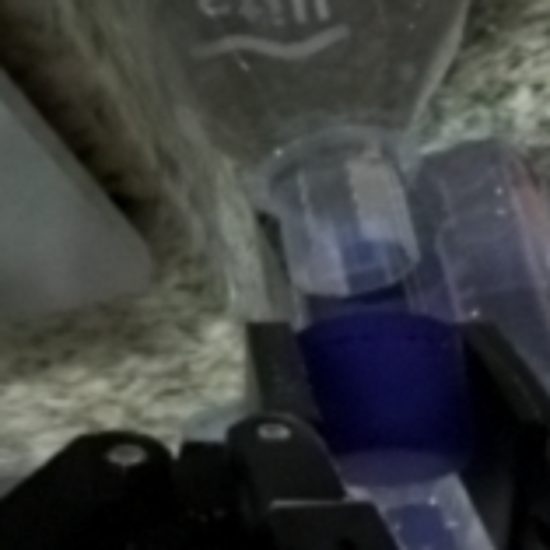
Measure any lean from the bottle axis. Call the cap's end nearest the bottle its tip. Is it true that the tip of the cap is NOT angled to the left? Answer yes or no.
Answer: yes

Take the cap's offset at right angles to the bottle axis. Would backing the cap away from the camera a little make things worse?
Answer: No
